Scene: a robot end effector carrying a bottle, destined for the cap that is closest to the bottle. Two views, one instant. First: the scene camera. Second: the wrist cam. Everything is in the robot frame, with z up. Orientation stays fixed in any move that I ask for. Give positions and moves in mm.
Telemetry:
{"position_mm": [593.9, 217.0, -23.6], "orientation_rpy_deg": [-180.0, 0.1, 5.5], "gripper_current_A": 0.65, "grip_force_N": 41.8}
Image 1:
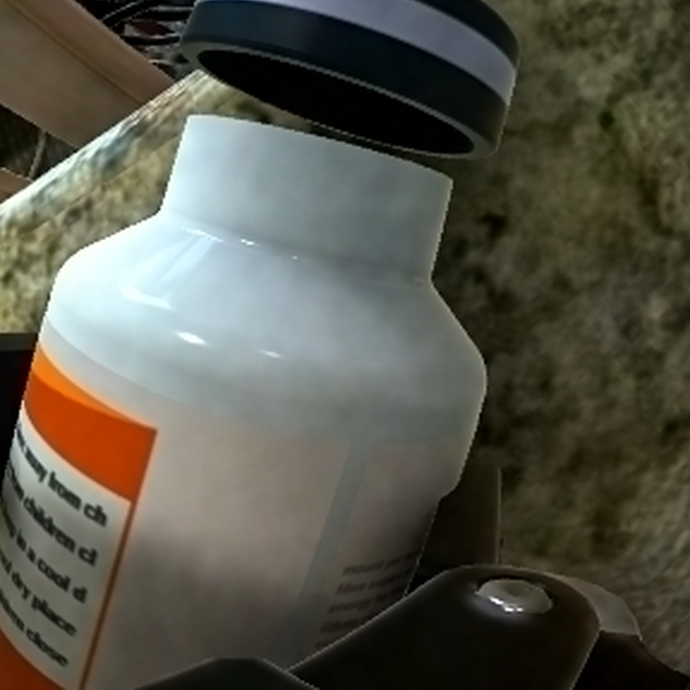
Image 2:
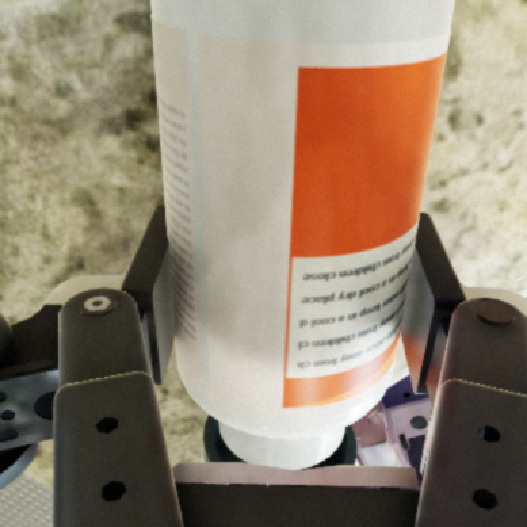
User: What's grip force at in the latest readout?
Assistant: 41.8 N
